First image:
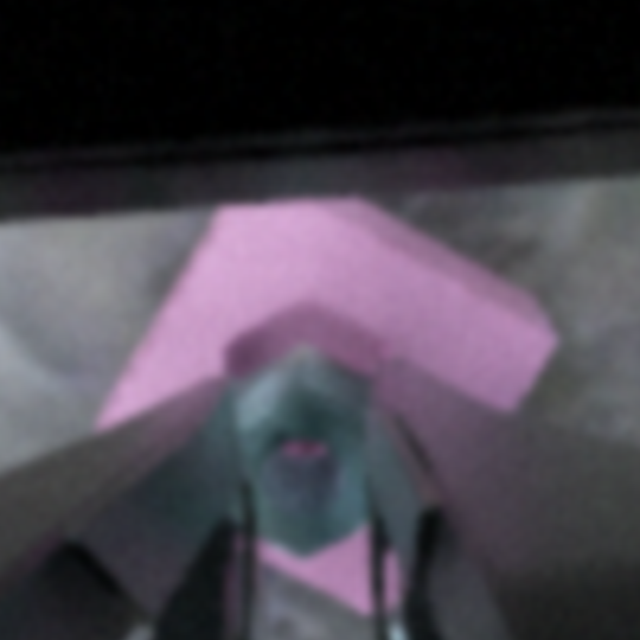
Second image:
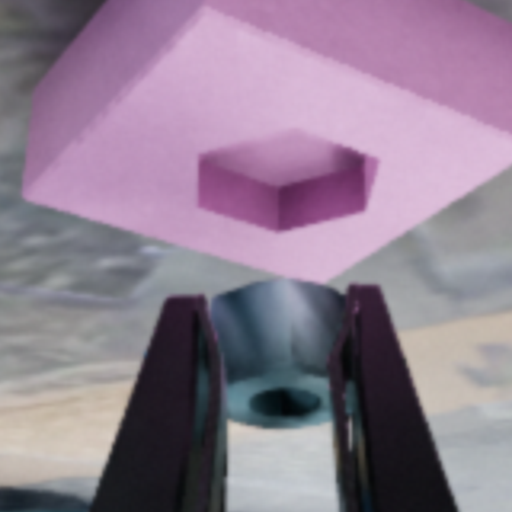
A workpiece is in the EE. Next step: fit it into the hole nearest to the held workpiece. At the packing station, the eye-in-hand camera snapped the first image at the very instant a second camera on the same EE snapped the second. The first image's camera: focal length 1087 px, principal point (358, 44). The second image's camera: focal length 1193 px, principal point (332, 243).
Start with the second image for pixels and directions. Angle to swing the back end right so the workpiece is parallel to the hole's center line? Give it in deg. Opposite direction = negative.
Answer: -1
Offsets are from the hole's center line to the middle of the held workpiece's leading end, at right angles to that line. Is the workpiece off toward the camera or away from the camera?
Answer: away from the camera
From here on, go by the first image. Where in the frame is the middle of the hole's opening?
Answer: (306, 390)
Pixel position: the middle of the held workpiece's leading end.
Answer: (305, 421)
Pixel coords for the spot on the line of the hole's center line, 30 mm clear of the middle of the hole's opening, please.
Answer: (303, 531)
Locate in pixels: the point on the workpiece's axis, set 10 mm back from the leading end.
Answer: (303, 473)
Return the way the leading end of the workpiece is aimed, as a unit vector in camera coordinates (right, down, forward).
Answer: [-0.03, -0.16, 0.99]
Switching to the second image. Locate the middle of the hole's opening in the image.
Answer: (285, 184)
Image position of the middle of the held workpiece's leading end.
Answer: (283, 311)
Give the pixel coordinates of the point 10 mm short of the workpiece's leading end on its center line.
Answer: (284, 394)
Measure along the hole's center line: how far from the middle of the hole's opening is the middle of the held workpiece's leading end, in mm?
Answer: 15 mm
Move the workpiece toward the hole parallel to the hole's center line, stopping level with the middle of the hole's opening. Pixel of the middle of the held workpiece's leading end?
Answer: (283, 198)
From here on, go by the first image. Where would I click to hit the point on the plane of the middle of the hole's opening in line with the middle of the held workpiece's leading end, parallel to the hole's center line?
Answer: (306, 365)
